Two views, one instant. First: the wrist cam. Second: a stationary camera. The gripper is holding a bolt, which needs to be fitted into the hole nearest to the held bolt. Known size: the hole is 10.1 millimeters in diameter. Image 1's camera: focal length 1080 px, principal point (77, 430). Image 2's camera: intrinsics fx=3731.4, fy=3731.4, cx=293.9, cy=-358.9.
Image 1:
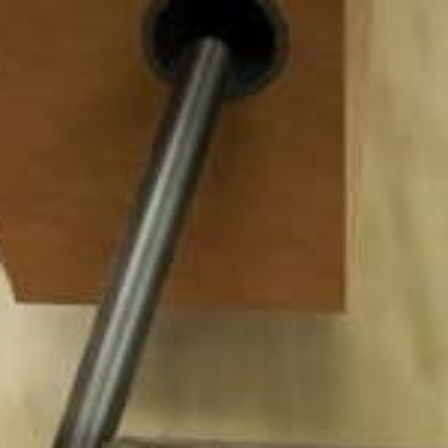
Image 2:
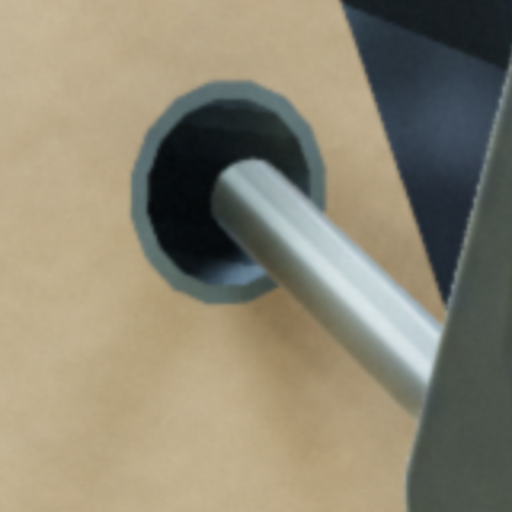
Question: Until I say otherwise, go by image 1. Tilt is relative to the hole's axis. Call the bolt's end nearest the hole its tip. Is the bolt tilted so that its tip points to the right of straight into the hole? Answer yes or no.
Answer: yes
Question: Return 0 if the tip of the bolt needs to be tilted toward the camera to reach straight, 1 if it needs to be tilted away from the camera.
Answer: 1
